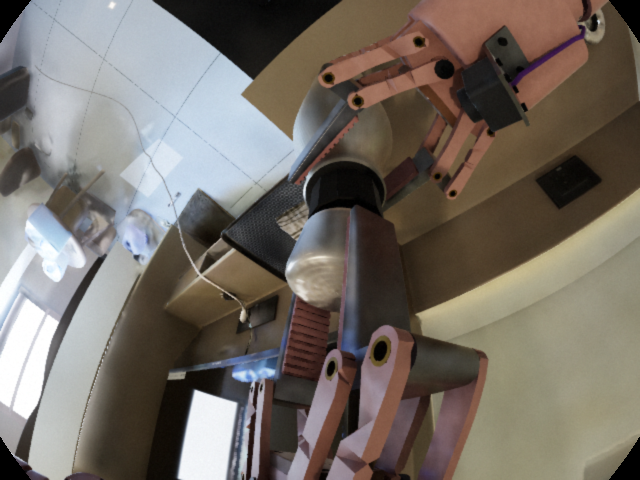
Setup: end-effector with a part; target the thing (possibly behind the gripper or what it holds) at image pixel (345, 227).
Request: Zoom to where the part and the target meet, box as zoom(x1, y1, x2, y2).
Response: zoom(290, 160, 470, 340)
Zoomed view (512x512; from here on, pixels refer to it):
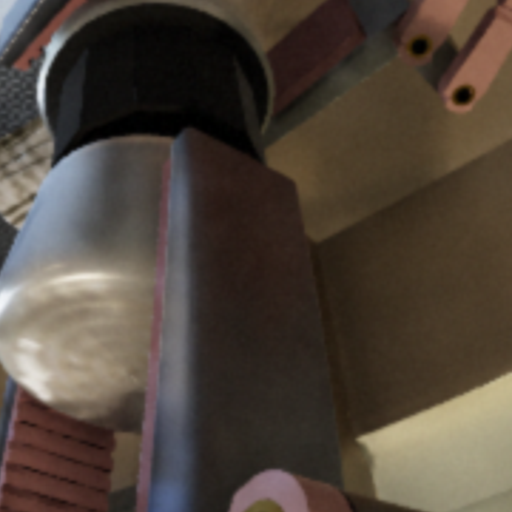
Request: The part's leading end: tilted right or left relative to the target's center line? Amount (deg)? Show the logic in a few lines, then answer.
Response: Leading end at (156, 232)
30 mm back along its center line: (128, 370)
If it were straight, that would be at (157, 372)
The difference has a component of 29.5 px left
At about 6.53 px/mm, that's 29.5 / 6.53 = 4.5 mm
Its rear end leans asin(4.5 / 30) = 9° that way, so its leading end points right
So: Right, 9°
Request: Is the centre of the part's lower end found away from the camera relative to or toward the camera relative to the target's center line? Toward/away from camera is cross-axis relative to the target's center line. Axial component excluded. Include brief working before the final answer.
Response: Leading end at (156, 232), target at (158, 192)
Gap along the axis ≈ 6.0 mm
Pushed straight on, it lands at (155, 209)
Its miss has a component of 17.2 px away from the camera
Scale that way ≈ 3.98 px/mm
Offset = 17.2 / 3.98 = 4.3 mm
So: Away
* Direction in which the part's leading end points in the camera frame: [0.20, -0.70, 0.68]
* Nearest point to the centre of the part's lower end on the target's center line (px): (159, 215)
